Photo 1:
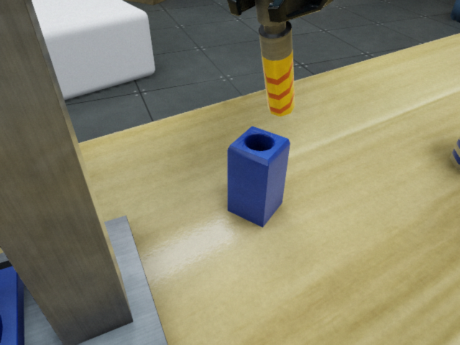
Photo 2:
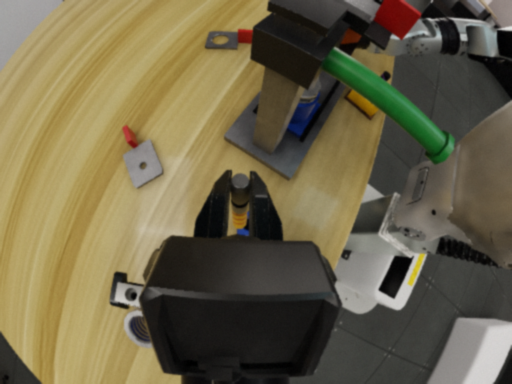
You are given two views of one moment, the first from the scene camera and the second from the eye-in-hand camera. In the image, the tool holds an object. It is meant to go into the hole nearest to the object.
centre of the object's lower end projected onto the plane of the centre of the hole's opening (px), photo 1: [277, 147]
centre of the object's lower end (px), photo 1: [281, 107]
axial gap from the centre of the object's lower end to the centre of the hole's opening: 22.7 mm
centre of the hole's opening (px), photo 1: [259, 141]
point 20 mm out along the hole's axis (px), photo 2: [250, 222]
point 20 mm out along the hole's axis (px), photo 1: [261, 106]
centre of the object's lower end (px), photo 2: [239, 222]
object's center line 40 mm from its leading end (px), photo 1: [275, 30]
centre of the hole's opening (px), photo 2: [249, 223]
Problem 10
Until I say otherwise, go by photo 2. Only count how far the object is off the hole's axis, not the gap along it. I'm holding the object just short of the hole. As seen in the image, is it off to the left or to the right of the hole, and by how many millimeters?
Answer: To the left, 9.8 mm
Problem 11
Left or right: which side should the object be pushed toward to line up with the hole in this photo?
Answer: right
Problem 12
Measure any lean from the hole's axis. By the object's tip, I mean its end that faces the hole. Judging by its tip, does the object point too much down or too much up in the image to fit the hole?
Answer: down
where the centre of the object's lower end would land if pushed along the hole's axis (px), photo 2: [239, 223]
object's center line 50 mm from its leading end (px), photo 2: [240, 193]
